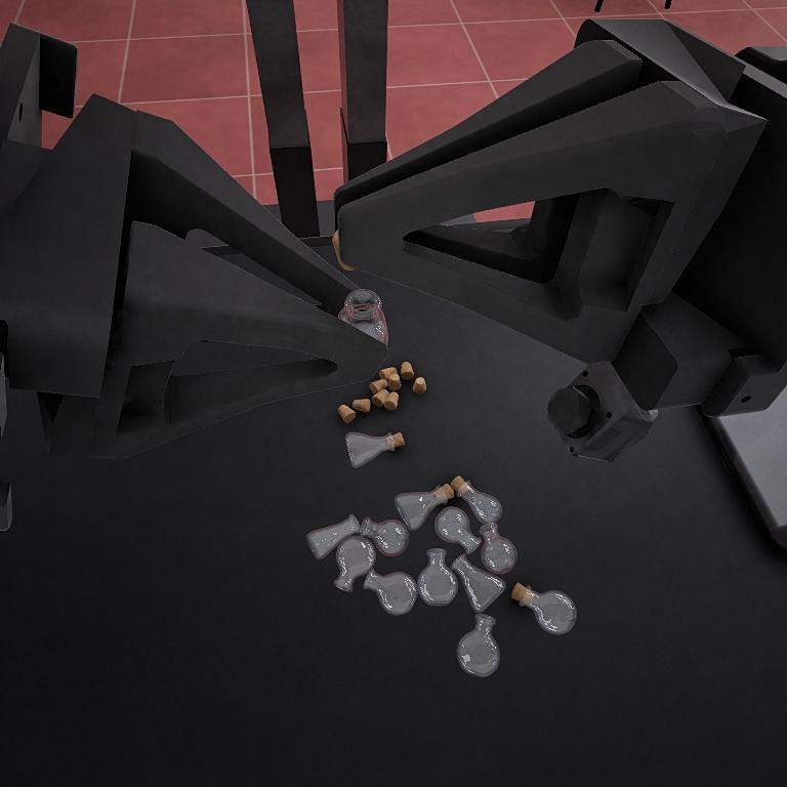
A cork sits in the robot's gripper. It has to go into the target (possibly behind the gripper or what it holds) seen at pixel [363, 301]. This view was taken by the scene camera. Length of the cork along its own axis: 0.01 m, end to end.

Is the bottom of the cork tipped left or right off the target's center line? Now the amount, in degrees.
0°
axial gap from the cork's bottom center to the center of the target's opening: 12.6 mm
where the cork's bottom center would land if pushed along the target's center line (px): (351, 296)
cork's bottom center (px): (349, 264)
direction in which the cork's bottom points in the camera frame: [-0.03, 0.53, 0.85]

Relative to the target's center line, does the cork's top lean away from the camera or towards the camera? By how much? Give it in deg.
0°

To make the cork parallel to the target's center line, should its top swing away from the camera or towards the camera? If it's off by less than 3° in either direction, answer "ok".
ok
